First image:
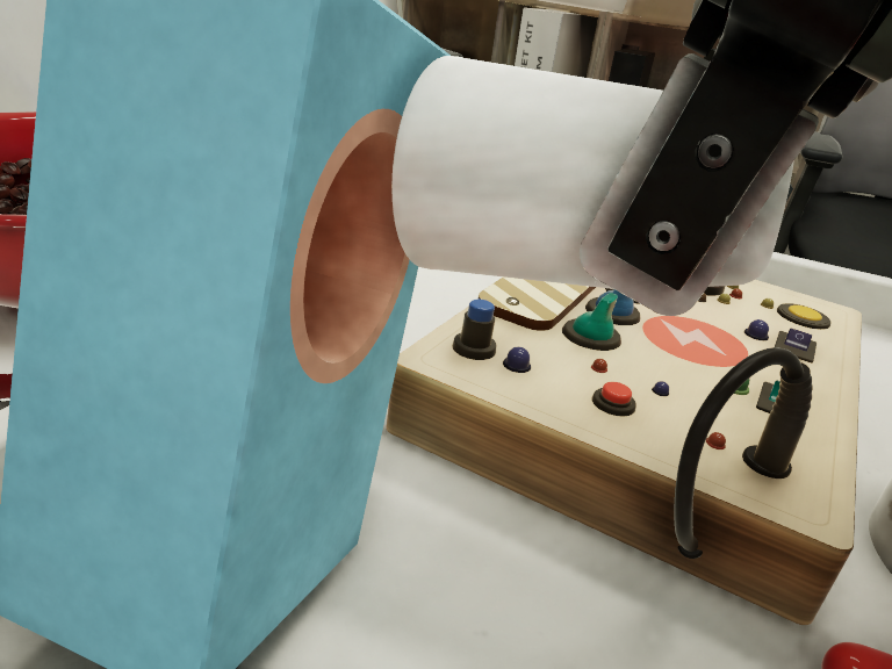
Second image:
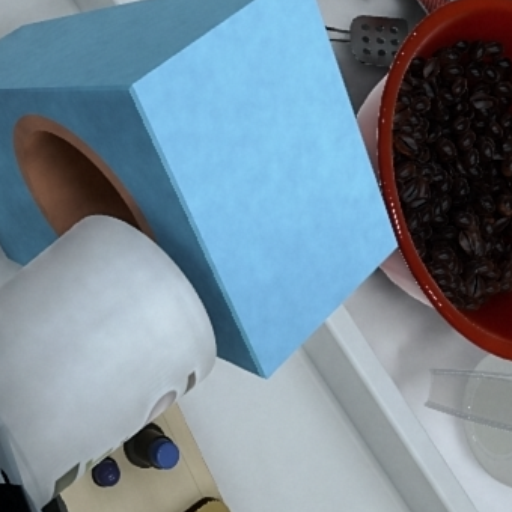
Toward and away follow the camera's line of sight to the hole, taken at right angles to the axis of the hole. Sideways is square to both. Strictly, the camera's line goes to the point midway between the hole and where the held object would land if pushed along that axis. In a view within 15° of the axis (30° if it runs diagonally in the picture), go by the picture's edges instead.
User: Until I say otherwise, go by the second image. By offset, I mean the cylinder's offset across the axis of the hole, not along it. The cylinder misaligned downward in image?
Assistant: Yes

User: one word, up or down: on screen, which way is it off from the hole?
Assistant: down

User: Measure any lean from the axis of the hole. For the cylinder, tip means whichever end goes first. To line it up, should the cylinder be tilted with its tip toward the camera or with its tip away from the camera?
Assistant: Tilt it 7° with its tip toward the camera.

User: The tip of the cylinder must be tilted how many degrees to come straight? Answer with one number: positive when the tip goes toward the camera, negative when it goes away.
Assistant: +7°

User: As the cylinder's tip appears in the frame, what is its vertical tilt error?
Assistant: Tip tilted down

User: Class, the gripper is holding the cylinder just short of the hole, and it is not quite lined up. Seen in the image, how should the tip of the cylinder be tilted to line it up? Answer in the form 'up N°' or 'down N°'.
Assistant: up 2°

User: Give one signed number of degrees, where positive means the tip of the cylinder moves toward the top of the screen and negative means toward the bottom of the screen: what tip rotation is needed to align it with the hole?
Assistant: 2

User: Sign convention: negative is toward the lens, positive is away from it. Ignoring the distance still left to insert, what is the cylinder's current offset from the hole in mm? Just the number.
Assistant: -9.3

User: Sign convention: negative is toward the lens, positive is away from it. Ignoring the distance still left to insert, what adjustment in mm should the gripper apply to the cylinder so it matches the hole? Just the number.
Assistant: 9.3
